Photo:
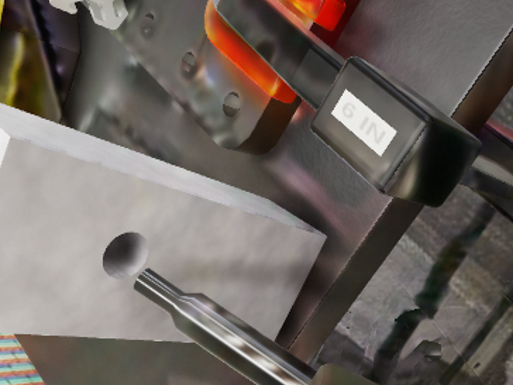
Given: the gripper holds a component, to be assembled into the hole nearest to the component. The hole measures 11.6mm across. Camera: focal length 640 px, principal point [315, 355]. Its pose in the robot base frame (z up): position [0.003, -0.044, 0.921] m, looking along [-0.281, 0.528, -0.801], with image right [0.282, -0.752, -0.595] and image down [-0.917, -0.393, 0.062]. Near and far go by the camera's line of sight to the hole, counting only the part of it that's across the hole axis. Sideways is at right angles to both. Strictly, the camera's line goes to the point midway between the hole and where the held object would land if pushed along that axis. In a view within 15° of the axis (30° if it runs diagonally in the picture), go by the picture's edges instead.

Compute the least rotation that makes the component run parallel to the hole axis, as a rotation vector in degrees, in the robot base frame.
[-24, 4, 7]
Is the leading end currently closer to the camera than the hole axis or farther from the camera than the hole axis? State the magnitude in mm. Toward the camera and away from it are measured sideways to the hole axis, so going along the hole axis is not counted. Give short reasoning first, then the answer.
Leading end at [142, 279], hole at [126, 255]
Gap along the axis ≈ 4.5 mm
Pushed straight in, it lands at [130, 269]
Its miss has a component of 12.8 px farther from the camera
Scale that way ≈ 3.37 px/mm
Offset = 12.8 / 3.37 = 3.8 mm
So: 3.8 mm farther
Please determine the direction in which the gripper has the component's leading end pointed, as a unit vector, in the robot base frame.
[0.26, 0.87, 0.41]
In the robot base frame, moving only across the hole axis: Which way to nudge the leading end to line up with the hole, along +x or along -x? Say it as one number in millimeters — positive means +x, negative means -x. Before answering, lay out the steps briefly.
Move down in the image ≈ -1.7 mm, along [-0.86, 0.14, 0.49]
Move farther from the camera ≈ -3.8 mm, along [-0.48, 0.08, -0.87]
x: -1.7 × -0.86 + -3.8 × -0.48 = 3.3 mm
So: +3.3
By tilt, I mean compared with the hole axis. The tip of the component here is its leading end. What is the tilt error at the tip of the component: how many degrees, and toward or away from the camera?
25° toward the camera
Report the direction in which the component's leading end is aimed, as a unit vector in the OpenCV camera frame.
[-0.83, -0.56, 0.06]
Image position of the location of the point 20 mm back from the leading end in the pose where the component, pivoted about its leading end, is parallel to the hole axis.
[196, 324]
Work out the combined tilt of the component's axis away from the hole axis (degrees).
25
